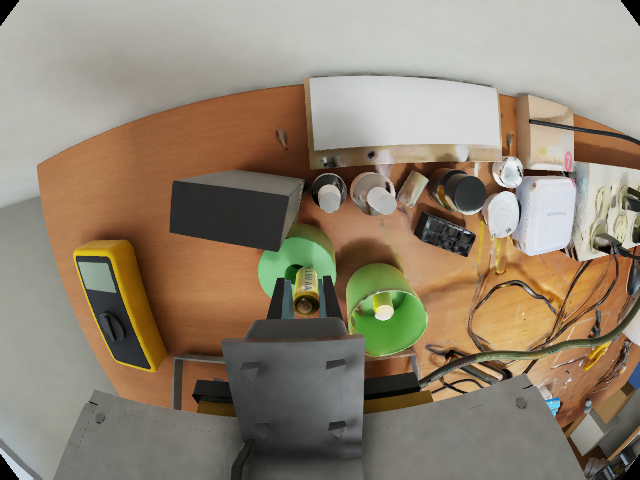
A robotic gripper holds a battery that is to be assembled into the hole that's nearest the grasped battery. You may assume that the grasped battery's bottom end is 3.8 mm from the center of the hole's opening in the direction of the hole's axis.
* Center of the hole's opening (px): x=296, y=275
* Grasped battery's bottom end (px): x=306, y=276
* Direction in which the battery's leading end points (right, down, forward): [-0.04, -0.24, 0.97]
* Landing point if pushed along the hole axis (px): x=307, y=273
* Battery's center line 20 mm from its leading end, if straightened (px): x=304, y=289

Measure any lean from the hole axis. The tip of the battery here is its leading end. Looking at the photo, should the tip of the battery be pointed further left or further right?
It should be pointed further right.

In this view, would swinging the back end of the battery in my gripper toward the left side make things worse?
No

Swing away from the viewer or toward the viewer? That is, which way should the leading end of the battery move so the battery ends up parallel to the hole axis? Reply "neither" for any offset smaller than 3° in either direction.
Toward

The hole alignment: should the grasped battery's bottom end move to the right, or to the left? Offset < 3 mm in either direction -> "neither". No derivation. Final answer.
Left

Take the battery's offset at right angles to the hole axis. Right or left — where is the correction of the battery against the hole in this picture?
Left

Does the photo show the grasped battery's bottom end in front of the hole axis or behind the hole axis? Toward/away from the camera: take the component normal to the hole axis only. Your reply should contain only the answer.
In front
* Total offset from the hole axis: 8 mm
